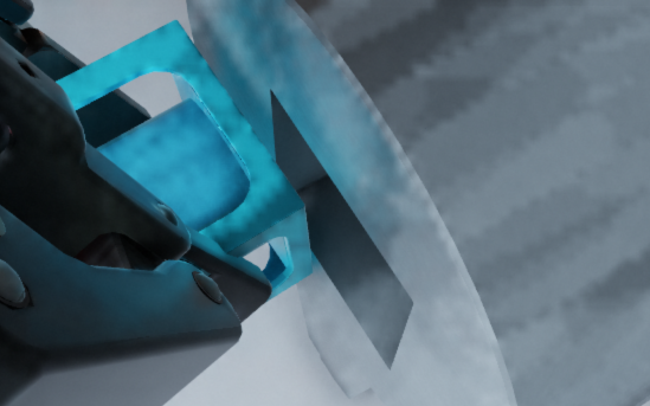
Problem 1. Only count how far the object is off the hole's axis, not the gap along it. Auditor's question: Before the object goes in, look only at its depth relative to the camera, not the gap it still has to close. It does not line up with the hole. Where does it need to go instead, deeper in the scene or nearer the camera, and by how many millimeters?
Nearer the camera, 18.2 mm
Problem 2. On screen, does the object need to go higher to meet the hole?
No
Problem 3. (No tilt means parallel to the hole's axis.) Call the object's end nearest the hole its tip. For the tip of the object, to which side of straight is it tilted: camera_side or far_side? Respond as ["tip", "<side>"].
["tip", "camera_side"]
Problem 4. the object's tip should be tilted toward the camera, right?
no
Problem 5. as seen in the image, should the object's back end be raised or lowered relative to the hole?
it should be raised.
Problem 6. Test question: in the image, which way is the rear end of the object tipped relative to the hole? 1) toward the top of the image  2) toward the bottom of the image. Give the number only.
2
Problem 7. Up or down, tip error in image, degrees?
Up 3°
